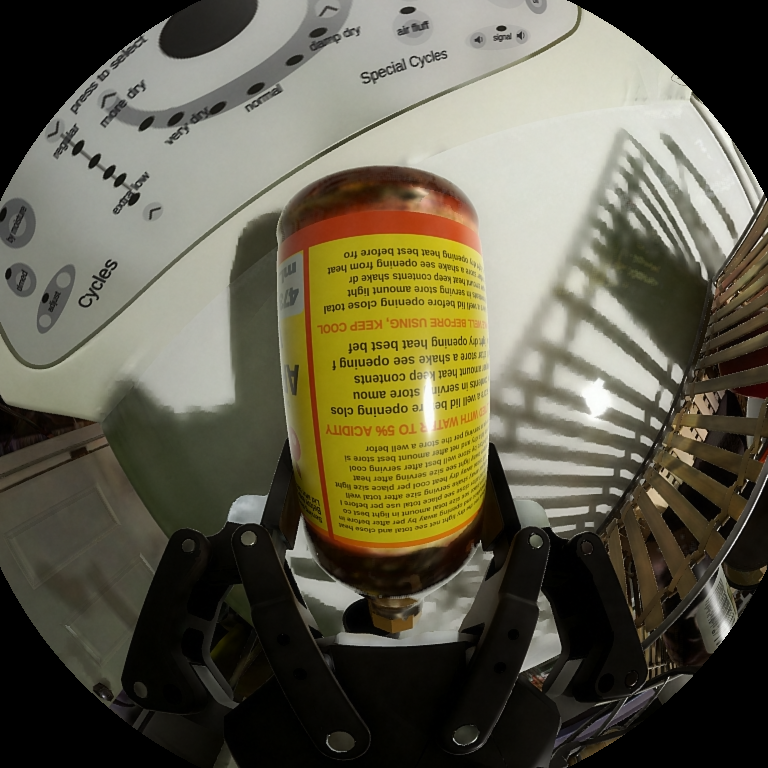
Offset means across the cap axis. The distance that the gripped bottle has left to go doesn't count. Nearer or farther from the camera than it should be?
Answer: nearer
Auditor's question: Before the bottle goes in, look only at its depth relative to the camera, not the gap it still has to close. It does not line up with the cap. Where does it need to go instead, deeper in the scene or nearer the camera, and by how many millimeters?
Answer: Deeper in the scene, 5 mm
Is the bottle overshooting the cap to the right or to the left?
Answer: right
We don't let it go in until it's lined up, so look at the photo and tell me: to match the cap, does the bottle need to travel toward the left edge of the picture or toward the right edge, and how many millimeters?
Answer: Toward the left edge, 12 mm
